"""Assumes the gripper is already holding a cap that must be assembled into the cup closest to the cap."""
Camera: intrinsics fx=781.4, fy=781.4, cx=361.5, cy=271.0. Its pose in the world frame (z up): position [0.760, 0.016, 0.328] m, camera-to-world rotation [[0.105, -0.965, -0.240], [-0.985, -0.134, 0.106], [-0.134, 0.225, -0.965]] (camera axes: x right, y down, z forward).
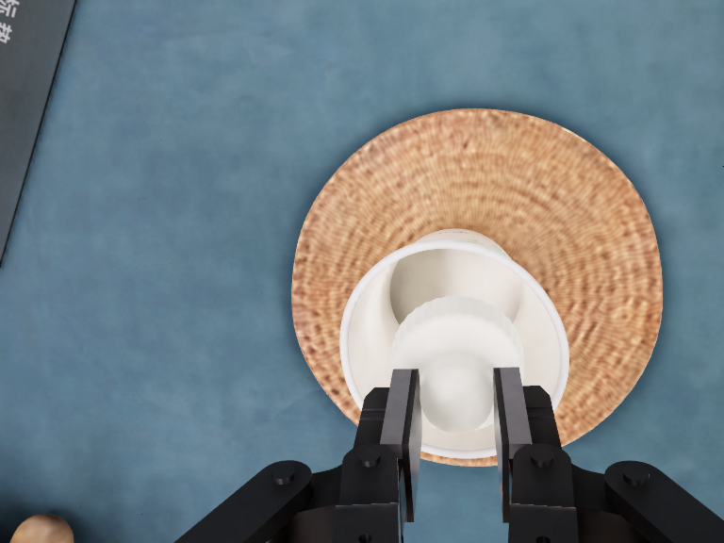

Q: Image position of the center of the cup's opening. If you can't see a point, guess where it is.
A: [453, 354]
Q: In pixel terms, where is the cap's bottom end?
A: [456, 355]
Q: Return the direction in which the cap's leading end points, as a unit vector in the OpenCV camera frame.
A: [0.12, -0.34, 0.93]
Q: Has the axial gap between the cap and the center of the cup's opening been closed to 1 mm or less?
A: no
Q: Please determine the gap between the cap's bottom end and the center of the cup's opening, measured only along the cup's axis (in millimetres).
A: 14.2
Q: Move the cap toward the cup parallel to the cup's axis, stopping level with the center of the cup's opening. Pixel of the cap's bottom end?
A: [457, 340]
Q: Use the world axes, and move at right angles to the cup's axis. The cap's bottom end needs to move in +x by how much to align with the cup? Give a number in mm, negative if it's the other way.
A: -4.6
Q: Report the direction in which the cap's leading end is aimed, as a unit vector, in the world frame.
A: [0.12, 0.03, -0.99]
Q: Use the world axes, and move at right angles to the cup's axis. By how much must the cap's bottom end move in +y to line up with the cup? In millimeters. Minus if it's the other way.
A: 0.6
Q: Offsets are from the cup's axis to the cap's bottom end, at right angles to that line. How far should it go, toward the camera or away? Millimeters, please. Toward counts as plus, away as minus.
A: -4.6 mm
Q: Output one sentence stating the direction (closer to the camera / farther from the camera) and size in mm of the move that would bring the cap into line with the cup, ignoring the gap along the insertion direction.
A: Move it 4.6 mm farther from the camera.
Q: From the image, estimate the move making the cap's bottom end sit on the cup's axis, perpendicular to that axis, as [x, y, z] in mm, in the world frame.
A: [-4.6, 0.6, 0.0]
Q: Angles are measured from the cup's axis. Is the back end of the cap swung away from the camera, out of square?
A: Yes
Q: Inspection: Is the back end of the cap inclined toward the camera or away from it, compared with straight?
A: The back end is inclined 7° away from the camera.
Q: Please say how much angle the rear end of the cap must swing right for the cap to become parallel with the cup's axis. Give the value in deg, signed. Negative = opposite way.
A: -1
